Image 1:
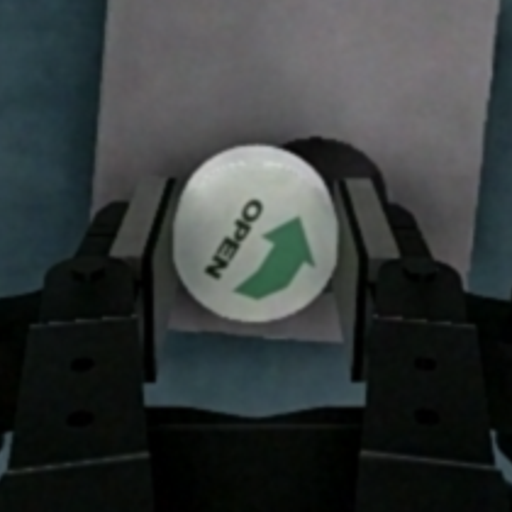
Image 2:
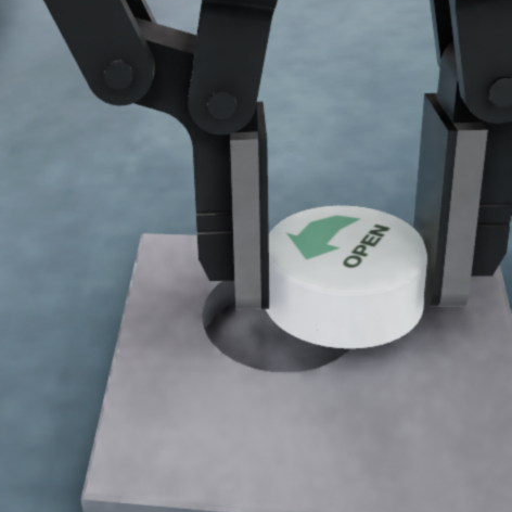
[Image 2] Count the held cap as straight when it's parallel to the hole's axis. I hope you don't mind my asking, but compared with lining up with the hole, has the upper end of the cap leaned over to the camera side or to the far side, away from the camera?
Far side
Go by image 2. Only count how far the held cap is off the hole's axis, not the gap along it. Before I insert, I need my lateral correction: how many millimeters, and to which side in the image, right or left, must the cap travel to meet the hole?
12 mm, left
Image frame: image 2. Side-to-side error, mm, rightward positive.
12 mm
